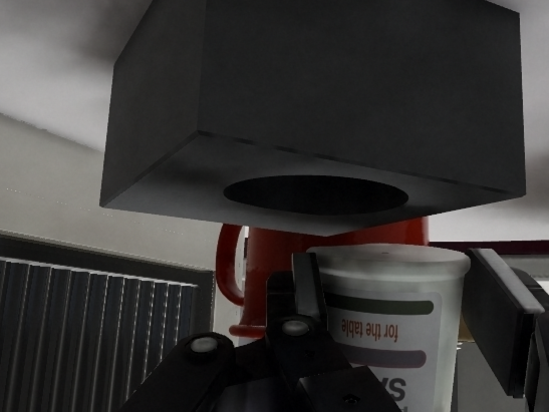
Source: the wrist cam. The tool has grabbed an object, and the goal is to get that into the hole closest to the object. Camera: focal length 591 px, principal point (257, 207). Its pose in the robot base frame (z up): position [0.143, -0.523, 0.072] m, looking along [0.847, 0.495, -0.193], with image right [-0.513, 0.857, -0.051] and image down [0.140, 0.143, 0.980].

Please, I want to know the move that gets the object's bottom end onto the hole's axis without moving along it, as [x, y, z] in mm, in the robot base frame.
[-6.8, -30.1, 0.0]
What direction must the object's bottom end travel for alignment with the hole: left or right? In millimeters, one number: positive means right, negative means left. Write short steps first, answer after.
Leading end at (386, 250), hole at (314, 198)
Gap along the axis ≈ 9.2 mm
Pushed straight in, it lands at (386, 217)
Its miss has a component of 71.9 px right
Scale that way ≈ 3.81 px/mm
Offset = 71.9 / 3.81 = 18.9 mm
Answer: -18.9
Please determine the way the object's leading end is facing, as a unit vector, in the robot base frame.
[-0.20, -0.16, -0.97]
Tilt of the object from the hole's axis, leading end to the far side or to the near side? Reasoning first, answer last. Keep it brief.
If it were straight, the object would be seen about 83° from end-on
It's seen about 97° from end-on
Its rear end leans 97 - 83 = 14° to the far side, so its leading end points to the near side
Answer: near side
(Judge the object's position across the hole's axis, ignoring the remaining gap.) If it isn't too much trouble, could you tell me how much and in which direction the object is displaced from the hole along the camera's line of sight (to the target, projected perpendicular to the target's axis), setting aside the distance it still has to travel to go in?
24.4 mm away from the camera
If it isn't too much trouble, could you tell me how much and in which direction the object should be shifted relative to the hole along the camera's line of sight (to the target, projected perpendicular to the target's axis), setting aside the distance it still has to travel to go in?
24.4 mm toward the camera
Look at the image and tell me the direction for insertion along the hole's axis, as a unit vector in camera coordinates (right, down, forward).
[0.05, -0.98, 0.19]
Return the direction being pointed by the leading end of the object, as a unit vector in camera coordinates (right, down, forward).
[0.02, -1.00, -0.06]
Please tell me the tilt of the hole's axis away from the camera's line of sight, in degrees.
78
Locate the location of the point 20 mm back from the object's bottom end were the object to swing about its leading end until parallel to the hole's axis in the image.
(385, 322)
